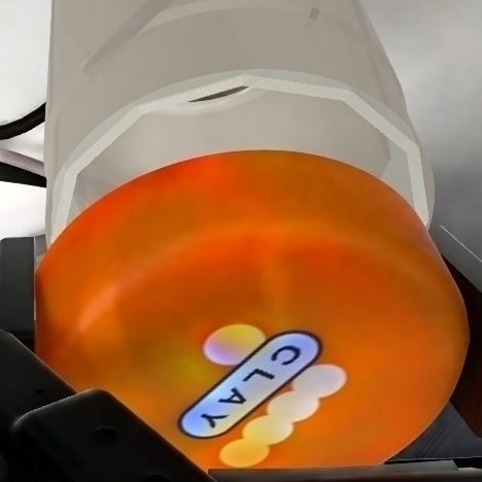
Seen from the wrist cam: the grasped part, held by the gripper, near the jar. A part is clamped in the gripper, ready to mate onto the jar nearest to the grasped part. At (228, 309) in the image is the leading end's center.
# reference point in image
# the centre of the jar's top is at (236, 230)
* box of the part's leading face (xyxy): [26, 147, 433, 430]
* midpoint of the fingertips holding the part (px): (209, 259)
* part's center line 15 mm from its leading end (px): (245, 376)
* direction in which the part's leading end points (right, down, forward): [-0.04, -0.64, 0.77]
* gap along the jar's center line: 6.8 mm
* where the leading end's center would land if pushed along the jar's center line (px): (223, 281)

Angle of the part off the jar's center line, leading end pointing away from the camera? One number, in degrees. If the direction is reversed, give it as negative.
+1.2

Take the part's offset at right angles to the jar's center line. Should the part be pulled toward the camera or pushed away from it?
pulled

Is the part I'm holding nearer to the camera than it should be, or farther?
It's farther than it should be.

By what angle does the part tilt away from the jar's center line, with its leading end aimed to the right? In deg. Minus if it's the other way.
-3.9
